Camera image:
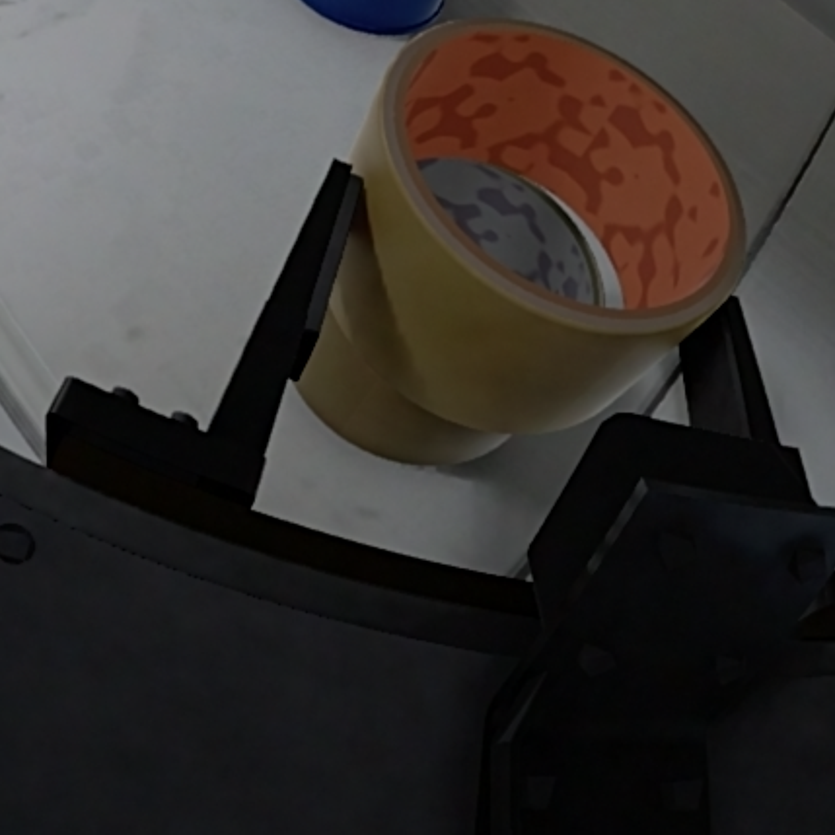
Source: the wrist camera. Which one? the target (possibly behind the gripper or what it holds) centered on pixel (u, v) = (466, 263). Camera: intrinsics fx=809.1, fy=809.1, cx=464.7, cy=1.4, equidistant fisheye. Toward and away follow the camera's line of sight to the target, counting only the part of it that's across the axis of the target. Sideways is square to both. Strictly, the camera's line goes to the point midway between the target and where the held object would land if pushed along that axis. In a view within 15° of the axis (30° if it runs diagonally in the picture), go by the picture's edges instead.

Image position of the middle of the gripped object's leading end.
(490, 274)

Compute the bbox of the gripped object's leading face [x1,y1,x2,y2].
[317, 142, 642, 435]

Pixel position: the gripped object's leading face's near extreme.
(402, 398)

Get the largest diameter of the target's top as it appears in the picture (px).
314

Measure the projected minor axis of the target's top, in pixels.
243

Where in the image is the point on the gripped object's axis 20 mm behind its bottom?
(524, 228)

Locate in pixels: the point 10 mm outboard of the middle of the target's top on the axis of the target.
(480, 242)

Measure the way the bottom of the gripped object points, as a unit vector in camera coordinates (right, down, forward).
[-0.37, 0.75, 0.54]

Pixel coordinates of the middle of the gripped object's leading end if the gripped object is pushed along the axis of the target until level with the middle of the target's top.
(468, 302)

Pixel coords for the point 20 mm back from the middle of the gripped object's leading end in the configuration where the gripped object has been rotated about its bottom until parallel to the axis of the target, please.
(522, 229)

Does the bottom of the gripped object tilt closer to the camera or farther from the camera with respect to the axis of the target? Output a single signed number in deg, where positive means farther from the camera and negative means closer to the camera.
-2

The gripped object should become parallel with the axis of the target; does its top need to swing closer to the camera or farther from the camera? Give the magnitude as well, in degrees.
2° closer

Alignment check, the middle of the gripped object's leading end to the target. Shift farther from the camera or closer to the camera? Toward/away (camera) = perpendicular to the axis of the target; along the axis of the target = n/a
Farther

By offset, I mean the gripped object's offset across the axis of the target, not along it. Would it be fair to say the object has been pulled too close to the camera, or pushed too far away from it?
pulled
